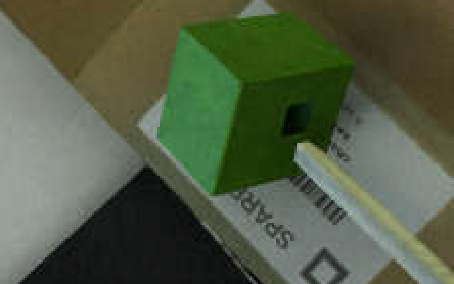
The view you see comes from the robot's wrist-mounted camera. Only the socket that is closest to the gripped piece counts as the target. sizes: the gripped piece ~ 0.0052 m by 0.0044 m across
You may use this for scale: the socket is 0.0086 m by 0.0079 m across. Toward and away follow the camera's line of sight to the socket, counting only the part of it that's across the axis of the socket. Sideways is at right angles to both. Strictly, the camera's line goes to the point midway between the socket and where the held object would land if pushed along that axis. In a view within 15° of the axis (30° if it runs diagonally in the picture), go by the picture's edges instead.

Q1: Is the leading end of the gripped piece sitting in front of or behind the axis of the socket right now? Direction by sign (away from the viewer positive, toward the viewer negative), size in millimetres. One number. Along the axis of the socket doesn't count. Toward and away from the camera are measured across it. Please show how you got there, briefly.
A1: Leading end at (301, 150), socket at (297, 118)
Gap along the axis ≈ 8.1 mm
Pushed straight in, it lands at (279, 130)
Its miss has a component of 5.5 px toward the viewer
Scale that way ≈ 2.61 px/mm
Offset = 5.5 / 2.61 = 2.1 mm
Answer: -2.1

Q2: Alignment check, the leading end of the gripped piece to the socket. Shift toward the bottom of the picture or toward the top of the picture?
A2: Up

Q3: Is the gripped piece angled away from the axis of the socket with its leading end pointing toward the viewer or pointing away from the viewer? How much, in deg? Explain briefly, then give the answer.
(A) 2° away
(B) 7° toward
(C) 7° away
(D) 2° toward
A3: If it were straight, the gripped piece would be seen about 56° from end-on
It's seen about 49° from end-on
Its tail end leans 56 - 49 = 7° toward the viewer, so its leading end points away from the viewer
Answer: C

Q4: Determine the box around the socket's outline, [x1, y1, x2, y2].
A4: [279, 100, 315, 137]

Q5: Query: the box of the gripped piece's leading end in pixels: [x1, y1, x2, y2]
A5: [293, 140, 308, 161]

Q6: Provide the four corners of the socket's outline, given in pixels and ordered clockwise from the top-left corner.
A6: (288, 105), (315, 100), (306, 131), (279, 137)

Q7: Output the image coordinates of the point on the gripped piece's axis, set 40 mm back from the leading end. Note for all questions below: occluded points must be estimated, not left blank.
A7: (417, 261)

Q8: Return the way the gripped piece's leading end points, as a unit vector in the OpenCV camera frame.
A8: [-0.50, -0.43, 0.75]

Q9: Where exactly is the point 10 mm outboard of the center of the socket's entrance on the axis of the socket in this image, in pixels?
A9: (325, 143)

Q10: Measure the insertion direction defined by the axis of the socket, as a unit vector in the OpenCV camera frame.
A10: [-0.56, -0.49, 0.67]

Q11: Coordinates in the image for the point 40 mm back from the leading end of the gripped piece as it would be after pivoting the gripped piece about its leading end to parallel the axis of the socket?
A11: (426, 269)
